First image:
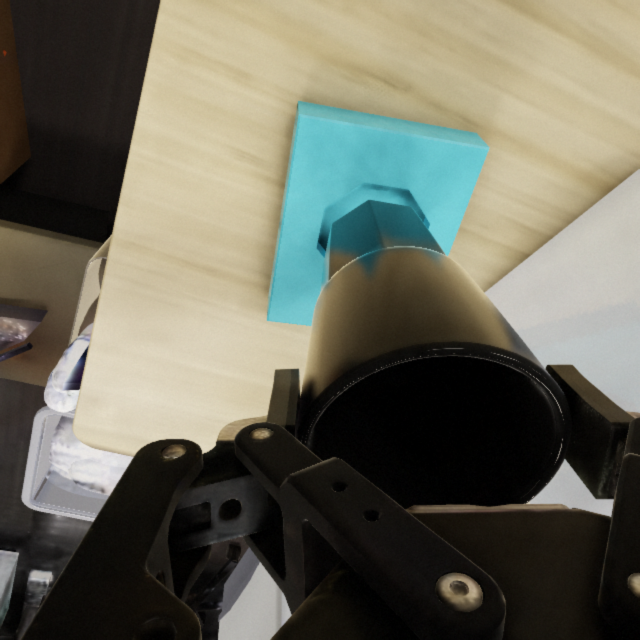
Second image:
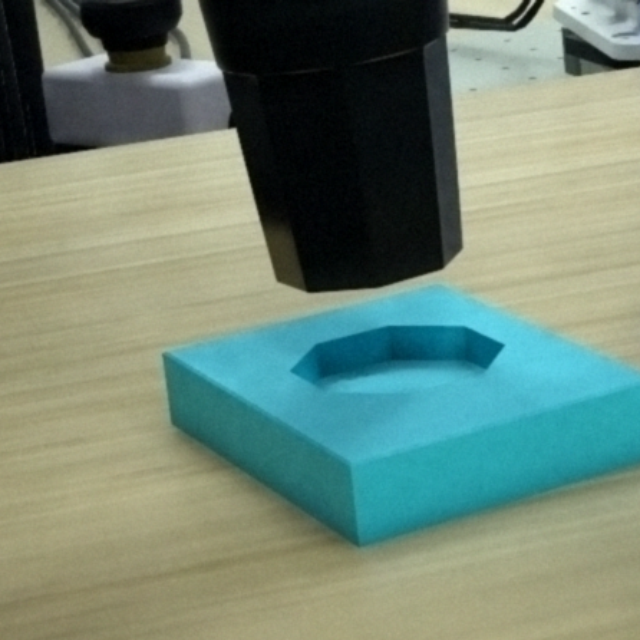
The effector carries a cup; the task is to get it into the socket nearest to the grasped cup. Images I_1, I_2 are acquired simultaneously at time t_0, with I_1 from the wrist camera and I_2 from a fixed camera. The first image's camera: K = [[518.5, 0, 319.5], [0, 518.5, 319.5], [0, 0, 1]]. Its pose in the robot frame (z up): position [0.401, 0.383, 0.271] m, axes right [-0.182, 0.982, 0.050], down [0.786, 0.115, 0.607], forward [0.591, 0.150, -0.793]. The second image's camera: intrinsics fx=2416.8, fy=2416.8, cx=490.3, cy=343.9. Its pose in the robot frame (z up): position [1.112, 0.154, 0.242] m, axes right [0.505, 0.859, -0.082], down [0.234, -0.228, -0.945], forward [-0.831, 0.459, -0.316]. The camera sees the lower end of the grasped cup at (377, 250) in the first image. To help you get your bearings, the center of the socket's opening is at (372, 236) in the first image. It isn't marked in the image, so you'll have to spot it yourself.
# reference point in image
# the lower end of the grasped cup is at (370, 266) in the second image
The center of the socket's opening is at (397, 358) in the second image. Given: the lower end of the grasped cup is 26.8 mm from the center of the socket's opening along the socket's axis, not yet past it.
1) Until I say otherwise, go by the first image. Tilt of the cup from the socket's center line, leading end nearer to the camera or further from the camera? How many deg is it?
4.3° further
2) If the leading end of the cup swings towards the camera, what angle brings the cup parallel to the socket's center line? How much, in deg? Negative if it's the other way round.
4.3
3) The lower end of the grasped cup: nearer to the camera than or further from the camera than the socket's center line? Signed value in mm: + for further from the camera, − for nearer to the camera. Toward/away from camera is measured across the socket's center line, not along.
-7
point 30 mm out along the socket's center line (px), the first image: (380, 265)
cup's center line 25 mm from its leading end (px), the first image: (383, 275)
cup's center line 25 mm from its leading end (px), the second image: (356, 180)
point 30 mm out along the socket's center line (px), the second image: (387, 257)
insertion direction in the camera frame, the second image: [0.08, 0.95, 0.32]
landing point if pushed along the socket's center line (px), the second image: (379, 355)
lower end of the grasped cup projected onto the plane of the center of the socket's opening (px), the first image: (370, 225)
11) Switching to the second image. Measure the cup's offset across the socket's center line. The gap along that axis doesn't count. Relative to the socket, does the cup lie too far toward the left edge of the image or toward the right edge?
It lies too far toward the left edge.
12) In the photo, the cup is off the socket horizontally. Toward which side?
The left side
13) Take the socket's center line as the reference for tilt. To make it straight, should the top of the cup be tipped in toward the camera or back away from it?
It should be tipped 2.4 degrees in toward the camera.
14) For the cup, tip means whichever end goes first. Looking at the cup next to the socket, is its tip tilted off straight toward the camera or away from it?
Its tip is tilted off toward the camera.
